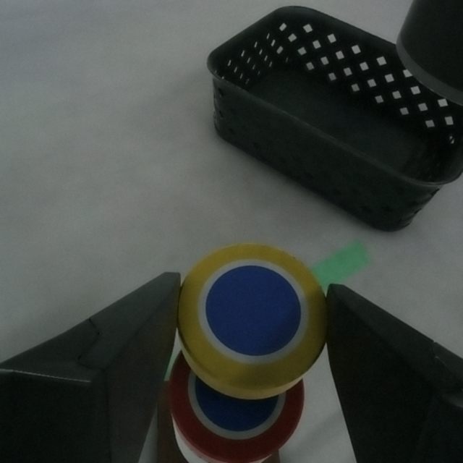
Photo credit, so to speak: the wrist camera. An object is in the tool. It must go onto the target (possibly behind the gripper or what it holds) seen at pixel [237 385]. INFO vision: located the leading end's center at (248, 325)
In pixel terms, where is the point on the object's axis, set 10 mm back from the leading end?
(252, 312)
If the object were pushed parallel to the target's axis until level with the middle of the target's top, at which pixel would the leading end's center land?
(243, 341)
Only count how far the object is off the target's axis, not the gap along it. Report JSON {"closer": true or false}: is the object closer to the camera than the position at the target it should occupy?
{"closer": false}
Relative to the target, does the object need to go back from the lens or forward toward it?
Forward toward the lens, 13.3 mm.
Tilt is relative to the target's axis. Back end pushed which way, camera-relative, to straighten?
Away from the camera.
